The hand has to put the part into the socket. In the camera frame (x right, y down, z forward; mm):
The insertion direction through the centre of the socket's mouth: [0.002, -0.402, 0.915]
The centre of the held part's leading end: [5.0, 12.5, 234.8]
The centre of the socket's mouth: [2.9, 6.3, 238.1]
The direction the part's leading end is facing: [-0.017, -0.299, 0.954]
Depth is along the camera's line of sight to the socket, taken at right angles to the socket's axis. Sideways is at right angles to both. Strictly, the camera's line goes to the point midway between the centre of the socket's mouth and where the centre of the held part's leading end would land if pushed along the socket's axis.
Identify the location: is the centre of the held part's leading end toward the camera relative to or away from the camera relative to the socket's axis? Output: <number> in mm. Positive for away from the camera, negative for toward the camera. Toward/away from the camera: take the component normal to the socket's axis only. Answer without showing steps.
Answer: 4.5
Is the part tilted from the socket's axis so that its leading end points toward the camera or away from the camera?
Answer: Away
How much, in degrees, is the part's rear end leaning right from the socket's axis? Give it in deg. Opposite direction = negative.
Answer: 1
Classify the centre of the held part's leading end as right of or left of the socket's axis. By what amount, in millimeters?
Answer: Right, 1.9 mm
